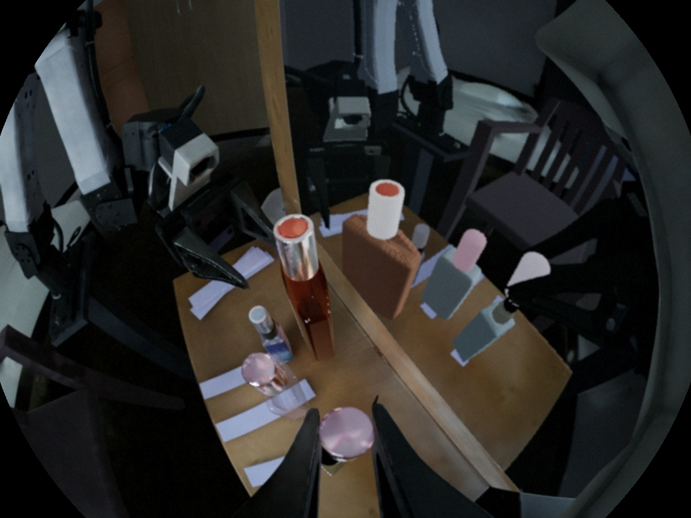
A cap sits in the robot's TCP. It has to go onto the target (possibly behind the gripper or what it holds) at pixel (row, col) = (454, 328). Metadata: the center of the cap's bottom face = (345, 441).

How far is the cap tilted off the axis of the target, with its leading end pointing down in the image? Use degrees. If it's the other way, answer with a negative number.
9
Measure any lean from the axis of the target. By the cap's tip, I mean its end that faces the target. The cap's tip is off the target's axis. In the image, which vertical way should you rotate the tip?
Up
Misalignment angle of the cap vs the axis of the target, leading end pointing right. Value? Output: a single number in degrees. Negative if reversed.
-1
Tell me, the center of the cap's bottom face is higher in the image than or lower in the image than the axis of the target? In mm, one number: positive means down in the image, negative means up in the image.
-8
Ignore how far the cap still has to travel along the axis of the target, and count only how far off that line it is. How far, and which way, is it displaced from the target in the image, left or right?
8 mm right
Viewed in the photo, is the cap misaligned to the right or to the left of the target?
Right
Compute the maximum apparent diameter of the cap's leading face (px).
44
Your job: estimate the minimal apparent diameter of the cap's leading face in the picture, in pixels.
40
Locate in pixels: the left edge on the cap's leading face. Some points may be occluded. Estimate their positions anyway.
(322, 440)
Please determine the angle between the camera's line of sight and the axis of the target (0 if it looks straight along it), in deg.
6
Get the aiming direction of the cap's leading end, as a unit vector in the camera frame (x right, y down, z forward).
[-0.02, 0.74, 0.67]
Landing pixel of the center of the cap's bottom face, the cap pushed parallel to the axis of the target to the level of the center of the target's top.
(344, 440)
